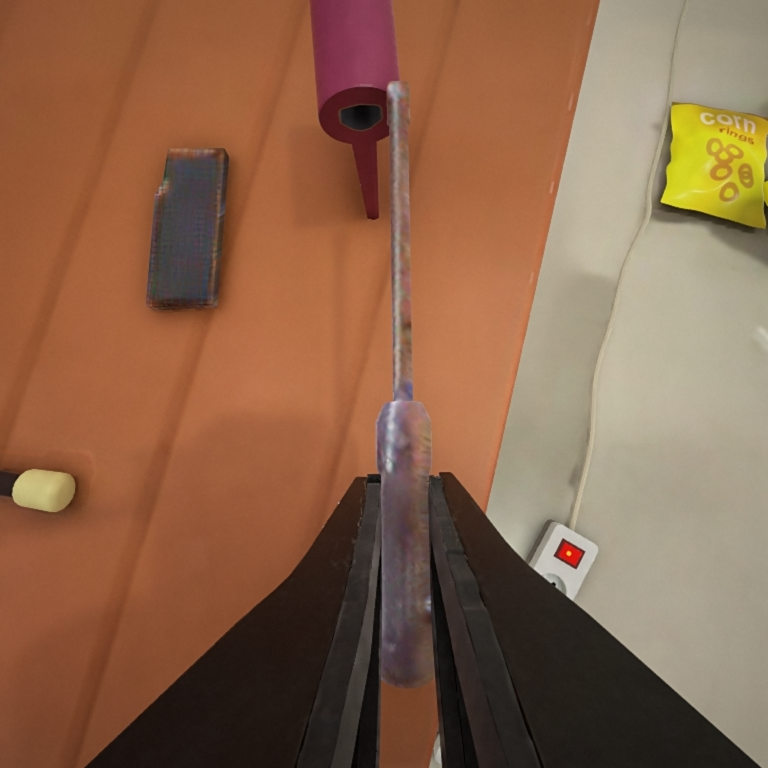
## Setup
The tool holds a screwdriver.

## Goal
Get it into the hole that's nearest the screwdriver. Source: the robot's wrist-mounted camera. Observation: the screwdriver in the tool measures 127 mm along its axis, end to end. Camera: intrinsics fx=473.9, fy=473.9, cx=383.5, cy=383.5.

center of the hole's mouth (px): [361, 118]
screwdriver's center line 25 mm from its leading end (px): [399, 186]
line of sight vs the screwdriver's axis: 50°
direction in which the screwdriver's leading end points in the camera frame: [-0.01, -0.99, 0.13]
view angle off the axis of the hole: 53°
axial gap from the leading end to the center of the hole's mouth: 0.1 cm

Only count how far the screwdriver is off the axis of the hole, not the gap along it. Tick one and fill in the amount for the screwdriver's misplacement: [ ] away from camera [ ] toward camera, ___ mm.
Toward camera, 12 mm

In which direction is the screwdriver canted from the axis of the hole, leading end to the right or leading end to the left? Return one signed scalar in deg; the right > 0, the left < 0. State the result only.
4

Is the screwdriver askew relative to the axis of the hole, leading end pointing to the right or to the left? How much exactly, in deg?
4° right
